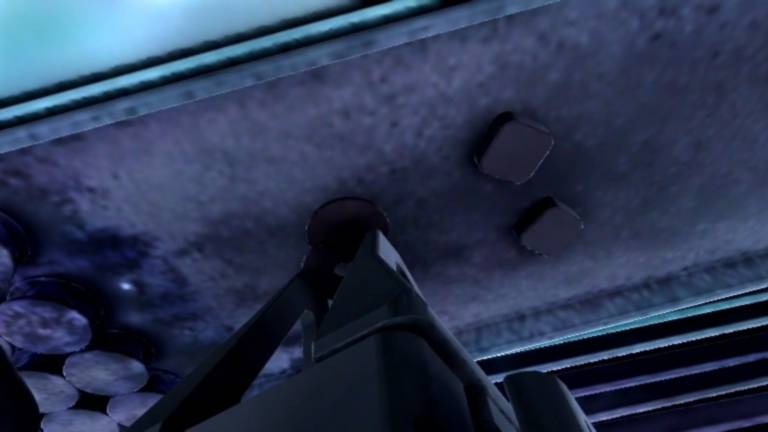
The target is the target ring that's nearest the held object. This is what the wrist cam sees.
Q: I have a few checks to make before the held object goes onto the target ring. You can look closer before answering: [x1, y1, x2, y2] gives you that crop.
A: [230, 160, 400, 330]
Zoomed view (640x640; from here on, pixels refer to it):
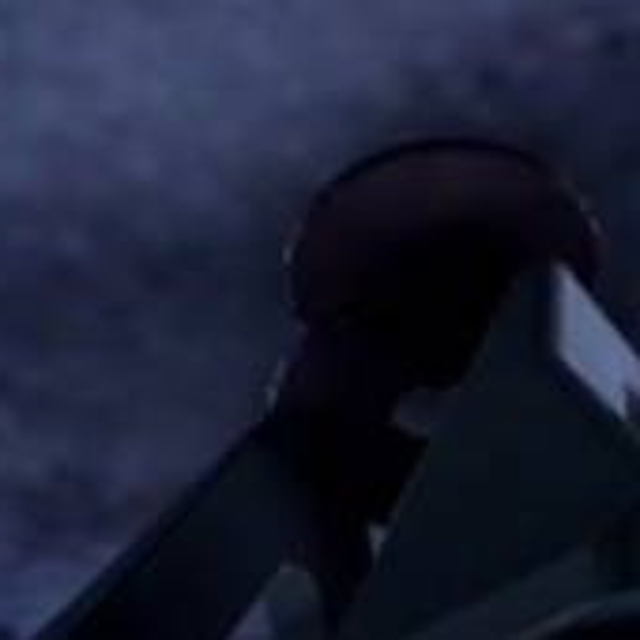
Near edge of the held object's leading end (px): (421, 278)
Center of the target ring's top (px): (445, 278)
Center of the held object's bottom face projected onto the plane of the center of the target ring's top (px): (427, 320)
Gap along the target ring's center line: 11 mm
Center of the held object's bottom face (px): (436, 403)
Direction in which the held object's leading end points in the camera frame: [-0.13, -0.61, 0.78]
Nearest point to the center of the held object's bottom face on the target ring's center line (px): (455, 360)

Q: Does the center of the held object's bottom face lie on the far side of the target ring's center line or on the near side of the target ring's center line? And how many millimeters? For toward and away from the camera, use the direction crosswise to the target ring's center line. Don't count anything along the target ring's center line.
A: 5 mm to the far side

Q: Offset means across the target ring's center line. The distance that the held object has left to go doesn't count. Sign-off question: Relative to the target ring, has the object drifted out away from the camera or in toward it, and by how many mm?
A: Out away from the camera, 5 mm

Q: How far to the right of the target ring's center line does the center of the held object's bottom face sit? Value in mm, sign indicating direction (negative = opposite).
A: -2

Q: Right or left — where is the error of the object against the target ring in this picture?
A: Left
